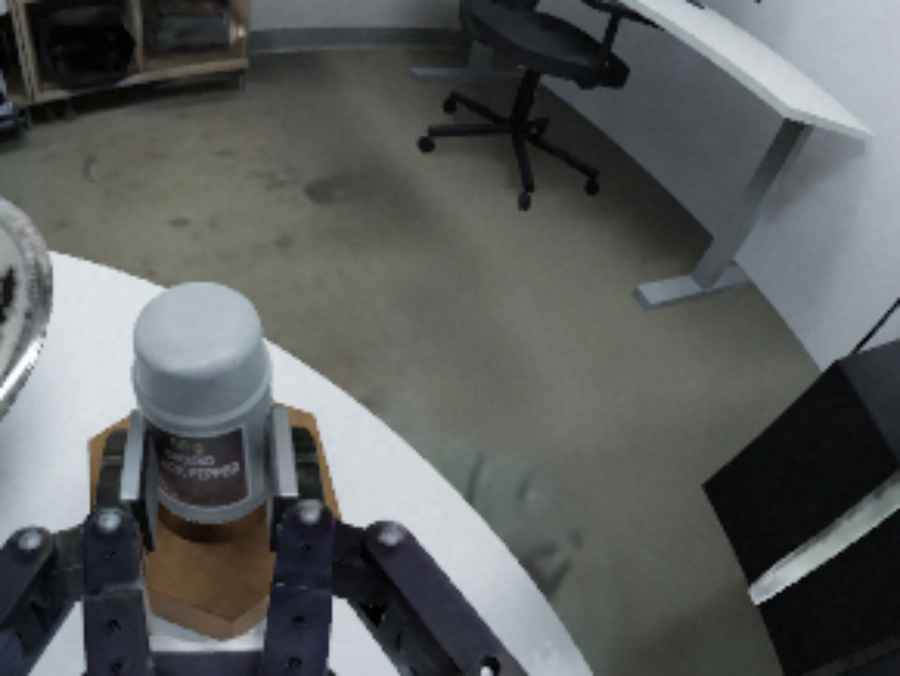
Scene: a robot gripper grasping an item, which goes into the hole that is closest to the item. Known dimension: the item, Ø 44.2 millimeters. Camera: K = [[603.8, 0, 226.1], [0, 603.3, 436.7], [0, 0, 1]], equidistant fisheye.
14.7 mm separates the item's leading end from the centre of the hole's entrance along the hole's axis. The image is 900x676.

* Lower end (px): [213, 464]
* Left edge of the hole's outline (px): [147, 484]
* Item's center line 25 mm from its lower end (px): [208, 422]
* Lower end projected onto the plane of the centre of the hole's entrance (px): [213, 484]
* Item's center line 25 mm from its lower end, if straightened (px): [213, 423]
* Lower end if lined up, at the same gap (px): [211, 464]

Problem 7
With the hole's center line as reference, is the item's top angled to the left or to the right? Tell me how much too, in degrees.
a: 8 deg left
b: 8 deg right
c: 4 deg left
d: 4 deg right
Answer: c

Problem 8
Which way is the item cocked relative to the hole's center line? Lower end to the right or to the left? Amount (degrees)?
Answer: 4 deg right
